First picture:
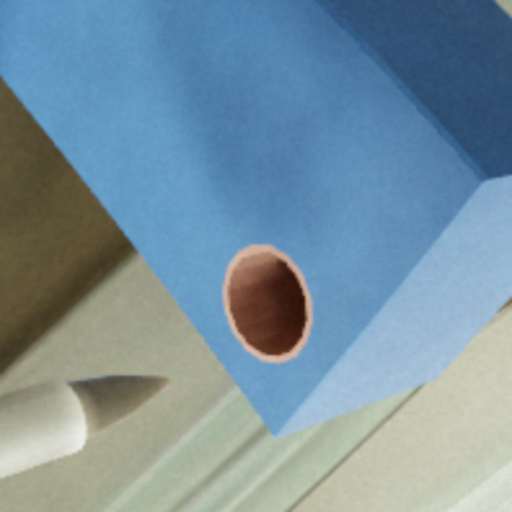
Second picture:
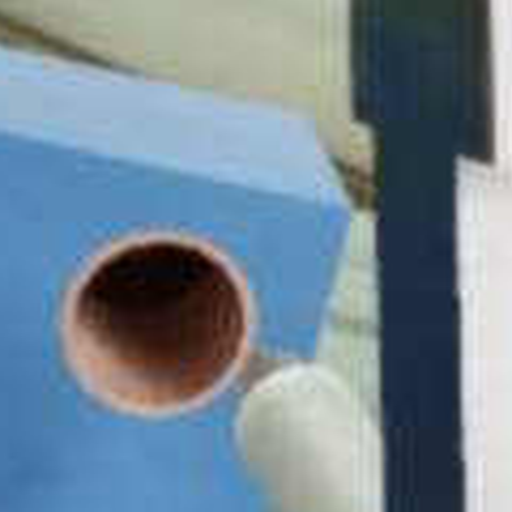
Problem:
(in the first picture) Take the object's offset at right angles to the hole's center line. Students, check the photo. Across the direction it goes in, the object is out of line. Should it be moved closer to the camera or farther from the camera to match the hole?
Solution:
Closer
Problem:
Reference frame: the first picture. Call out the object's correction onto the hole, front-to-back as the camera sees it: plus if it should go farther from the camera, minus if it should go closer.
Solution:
-3.2 mm
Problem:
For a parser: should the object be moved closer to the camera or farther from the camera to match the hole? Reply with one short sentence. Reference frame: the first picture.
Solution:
It should be moved closer to the camera.
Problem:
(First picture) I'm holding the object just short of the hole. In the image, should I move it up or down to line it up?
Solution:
up
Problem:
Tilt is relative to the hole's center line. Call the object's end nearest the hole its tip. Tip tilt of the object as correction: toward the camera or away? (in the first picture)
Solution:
As correction, the tip should be tilted 7.5° away from the camera.
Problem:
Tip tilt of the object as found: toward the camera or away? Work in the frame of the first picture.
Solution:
As found, the tip is tilted 7.5° toward the camera.
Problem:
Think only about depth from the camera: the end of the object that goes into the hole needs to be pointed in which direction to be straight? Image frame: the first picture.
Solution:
Away from the camera
